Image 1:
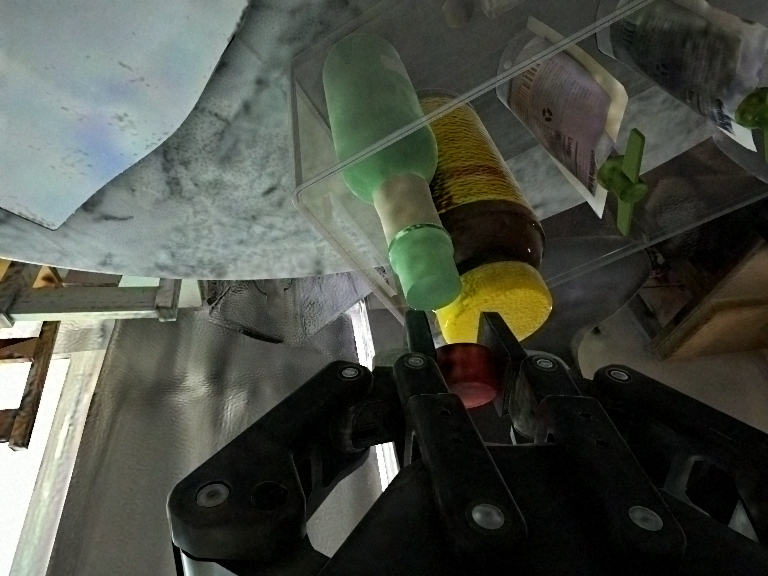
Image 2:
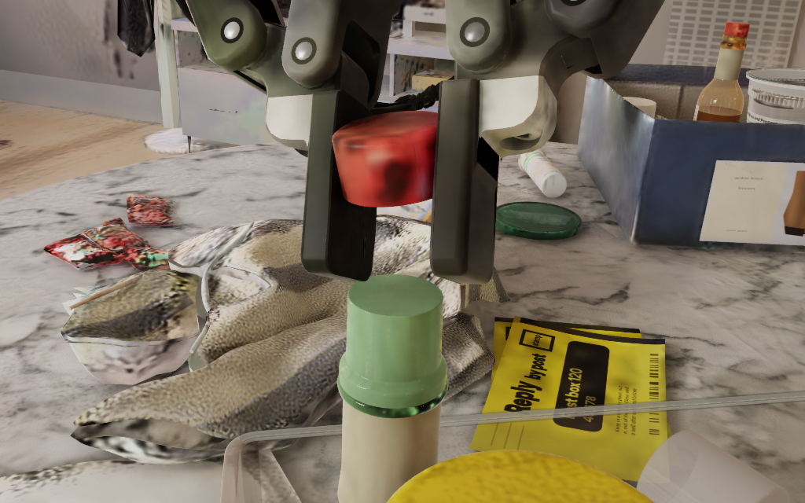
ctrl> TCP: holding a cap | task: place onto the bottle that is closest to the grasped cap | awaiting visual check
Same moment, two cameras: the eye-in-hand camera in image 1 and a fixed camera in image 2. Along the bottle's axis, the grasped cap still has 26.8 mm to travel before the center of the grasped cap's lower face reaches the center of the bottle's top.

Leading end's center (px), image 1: [457, 359]
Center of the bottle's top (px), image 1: [434, 293]
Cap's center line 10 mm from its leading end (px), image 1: [461, 386]
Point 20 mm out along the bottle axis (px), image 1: [448, 337]
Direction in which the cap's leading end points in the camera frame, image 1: [-0.03, -0.80, 0.60]
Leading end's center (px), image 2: [400, 186]
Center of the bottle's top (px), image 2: [395, 293]
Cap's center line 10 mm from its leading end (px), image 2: [393, 140]
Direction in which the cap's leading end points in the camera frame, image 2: [0.13, 0.91, 0.40]
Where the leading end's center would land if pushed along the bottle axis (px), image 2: [396, 301]
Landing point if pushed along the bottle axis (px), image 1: [437, 299]

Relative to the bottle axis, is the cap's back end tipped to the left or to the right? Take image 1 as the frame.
Left

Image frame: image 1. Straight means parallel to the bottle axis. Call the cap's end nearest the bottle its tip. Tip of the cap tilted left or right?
Right

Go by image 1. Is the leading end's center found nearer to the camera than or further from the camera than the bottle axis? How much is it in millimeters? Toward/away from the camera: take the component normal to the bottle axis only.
Further, 4.0 mm

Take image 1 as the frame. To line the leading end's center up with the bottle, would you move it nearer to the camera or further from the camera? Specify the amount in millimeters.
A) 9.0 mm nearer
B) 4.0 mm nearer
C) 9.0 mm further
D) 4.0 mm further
B
